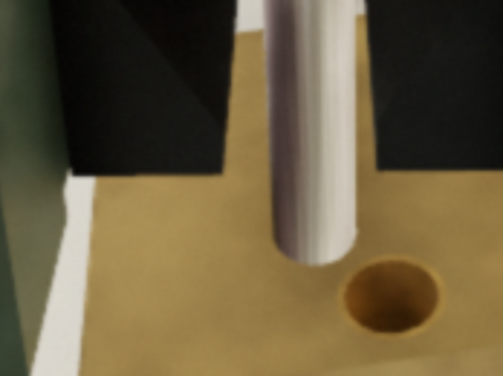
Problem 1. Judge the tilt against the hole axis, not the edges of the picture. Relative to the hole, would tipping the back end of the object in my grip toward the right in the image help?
No
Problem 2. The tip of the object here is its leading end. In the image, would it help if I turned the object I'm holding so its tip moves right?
Yes
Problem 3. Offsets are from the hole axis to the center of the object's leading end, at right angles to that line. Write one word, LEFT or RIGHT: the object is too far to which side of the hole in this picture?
LEFT
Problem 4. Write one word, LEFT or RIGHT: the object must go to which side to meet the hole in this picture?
RIGHT
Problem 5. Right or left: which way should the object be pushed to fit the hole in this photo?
It should be pushed to the right.
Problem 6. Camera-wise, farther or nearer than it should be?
Farther
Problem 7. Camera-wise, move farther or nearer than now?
Nearer
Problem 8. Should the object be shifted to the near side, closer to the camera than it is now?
Yes
